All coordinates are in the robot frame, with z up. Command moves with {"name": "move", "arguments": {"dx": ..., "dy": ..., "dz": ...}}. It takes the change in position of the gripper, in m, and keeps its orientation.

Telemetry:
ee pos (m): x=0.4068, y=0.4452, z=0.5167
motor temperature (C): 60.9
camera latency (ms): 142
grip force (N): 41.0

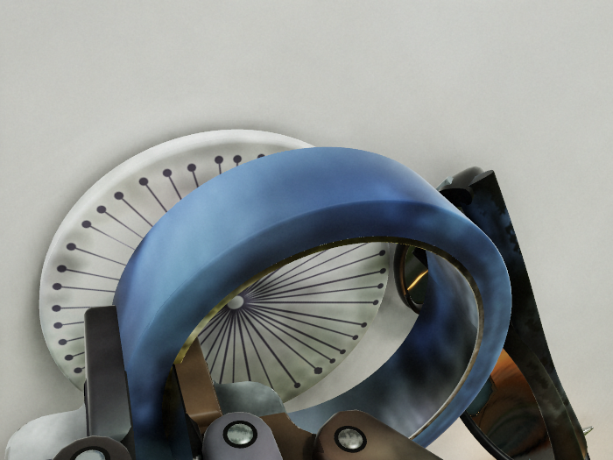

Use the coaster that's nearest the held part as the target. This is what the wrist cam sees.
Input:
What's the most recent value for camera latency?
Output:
142 ms
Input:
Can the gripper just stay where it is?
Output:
{"name": "move", "arguments": {"dx": 0.0000, "dy": 0.0000, "dz": 0.0000}}
